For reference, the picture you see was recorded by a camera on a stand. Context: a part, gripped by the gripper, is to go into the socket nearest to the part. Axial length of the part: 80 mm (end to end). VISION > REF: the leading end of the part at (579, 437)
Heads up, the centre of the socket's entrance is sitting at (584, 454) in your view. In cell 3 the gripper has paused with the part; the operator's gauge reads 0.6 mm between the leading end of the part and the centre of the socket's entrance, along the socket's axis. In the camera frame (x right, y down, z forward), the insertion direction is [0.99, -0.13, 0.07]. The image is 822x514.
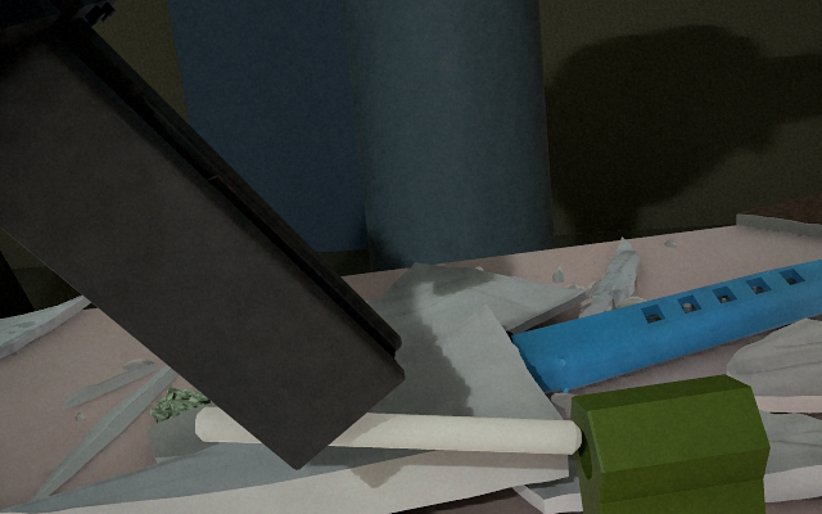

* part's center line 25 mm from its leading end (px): (462, 433)
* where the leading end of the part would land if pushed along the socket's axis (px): (581, 437)

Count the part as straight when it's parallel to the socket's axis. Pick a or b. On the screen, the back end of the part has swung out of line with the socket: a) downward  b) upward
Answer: b

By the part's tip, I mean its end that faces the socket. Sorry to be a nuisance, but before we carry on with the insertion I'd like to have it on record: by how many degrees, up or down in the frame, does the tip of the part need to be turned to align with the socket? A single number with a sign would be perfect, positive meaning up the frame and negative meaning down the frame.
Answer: +10°
